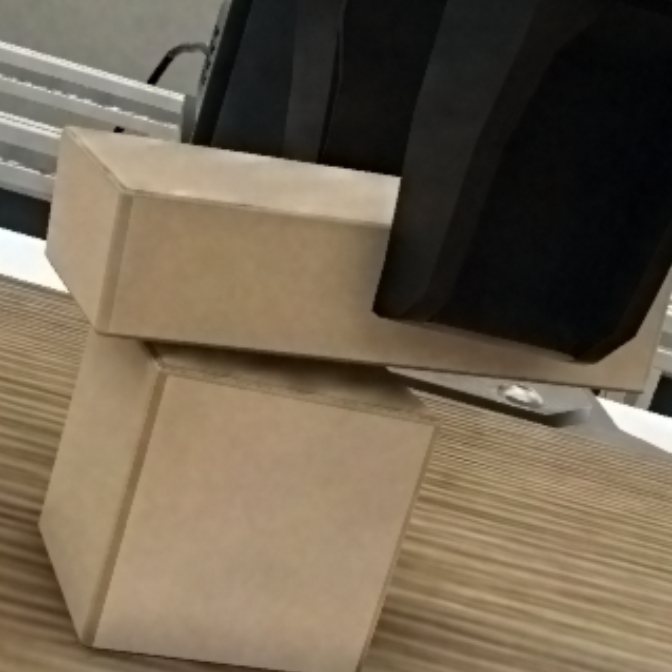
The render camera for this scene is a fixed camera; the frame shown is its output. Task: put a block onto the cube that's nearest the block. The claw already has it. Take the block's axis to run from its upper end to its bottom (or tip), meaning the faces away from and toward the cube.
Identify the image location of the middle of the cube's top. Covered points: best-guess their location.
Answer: [266, 346]
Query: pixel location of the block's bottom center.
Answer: [344, 325]
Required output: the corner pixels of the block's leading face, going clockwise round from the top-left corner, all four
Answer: [42, 255], [534, 316], [653, 396], [95, 337]
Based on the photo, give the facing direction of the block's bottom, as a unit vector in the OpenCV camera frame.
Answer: [-0.20, 0.92, 0.34]
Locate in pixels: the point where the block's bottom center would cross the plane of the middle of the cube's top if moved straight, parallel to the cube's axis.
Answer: [336, 352]
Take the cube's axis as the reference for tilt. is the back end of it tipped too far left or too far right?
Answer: left
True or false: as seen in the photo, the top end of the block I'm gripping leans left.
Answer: True
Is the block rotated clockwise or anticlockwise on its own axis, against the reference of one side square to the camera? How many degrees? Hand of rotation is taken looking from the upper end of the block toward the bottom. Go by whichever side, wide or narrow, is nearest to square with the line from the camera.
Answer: 23 degrees anticlockwise
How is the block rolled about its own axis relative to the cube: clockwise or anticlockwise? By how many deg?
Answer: 1 degree anticlockwise
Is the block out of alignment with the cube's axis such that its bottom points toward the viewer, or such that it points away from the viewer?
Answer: away
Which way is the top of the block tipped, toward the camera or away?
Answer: toward
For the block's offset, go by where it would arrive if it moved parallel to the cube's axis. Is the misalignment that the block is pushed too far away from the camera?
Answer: Yes
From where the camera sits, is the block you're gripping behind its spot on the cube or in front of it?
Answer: Behind
